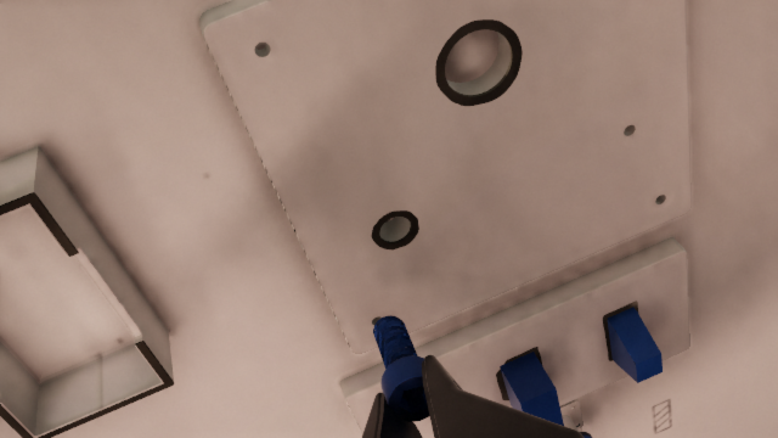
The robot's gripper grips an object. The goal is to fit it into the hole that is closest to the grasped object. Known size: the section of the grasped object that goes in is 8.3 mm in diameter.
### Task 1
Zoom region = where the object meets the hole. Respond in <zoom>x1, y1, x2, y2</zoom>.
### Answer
<zoom>210, 98, 550, 438</zoom>
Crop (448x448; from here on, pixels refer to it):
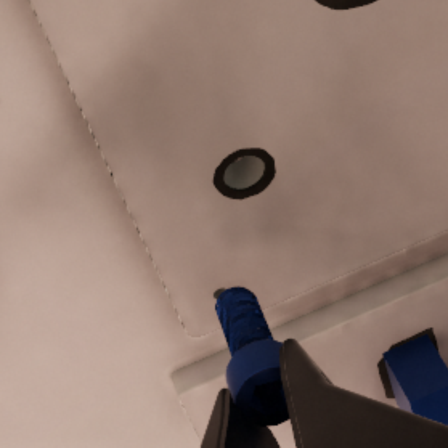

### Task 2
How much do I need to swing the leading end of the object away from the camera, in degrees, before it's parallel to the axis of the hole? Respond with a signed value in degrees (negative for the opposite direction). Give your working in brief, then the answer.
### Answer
Leading end at (236, 304)
20 mm back along its center line: (261, 367)
If it were straight, that would be at (268, 379)
The difference has a component of 12.8 px closer to the camera
At about 3.63 px/mm, that's 12.8 / 3.63 = 3.5 mm
Its rear end leans asin(3.5 / 20) = 10° that way, so its leading end points farther from the camera
Answer: -10

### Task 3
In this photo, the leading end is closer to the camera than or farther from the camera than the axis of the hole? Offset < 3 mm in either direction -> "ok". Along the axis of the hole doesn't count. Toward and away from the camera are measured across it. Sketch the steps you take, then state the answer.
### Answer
Leading end at (236, 304), hole at (244, 173)
Gap along the axis ≈ 19.2 mm
Pushed straight in, it lands at (209, 241)
Its miss has a component of 46.3 px farther from the camera
Scale that way ≈ 3.66 px/mm
Offset = 46.3 / 3.66 = 12.7 mm
Answer: Farther

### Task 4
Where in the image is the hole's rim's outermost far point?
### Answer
(251, 189)

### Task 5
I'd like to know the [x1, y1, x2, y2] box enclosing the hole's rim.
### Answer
[223, 155, 265, 191]

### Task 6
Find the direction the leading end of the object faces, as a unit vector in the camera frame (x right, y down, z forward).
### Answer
[-0.22, -0.44, 0.87]

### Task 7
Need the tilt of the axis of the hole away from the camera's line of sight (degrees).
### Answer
41 deg

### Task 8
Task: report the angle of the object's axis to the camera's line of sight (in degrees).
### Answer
37 deg

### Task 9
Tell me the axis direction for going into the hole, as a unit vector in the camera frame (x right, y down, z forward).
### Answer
[-0.29, -0.57, 0.77]

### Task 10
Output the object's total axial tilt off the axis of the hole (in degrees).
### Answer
10 deg
